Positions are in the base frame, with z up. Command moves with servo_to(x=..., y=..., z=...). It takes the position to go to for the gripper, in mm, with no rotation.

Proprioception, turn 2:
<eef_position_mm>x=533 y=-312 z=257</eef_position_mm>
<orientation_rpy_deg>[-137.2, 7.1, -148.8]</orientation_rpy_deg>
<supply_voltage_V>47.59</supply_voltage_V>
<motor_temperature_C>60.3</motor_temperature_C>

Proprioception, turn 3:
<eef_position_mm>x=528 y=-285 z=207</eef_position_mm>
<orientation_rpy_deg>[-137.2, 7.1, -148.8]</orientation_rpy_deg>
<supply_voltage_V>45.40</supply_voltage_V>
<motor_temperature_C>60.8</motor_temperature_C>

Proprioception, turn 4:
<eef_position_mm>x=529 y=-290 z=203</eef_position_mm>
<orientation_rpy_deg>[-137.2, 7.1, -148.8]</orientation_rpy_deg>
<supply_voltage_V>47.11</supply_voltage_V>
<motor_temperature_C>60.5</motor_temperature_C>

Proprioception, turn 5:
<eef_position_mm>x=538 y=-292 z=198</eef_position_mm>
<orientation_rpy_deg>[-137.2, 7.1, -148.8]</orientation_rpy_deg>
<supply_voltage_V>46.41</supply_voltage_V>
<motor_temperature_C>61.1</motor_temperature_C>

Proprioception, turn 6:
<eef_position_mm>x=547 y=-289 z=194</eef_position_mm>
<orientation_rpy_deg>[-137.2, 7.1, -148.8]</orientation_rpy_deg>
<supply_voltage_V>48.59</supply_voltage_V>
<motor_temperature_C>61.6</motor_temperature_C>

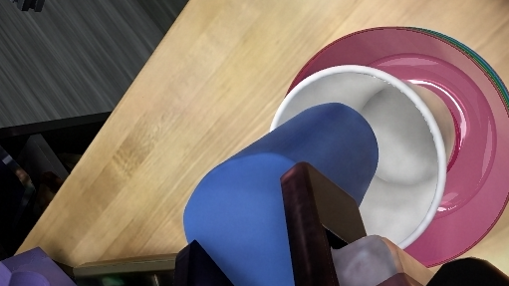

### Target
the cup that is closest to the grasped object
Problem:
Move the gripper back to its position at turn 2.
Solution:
servo_to(x=533, y=-312, z=257)
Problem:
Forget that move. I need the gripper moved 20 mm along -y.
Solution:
servo_to(x=547, y=-309, z=194)
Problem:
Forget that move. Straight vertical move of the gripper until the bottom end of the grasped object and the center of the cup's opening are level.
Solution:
servo_to(x=547, y=-289, z=187)
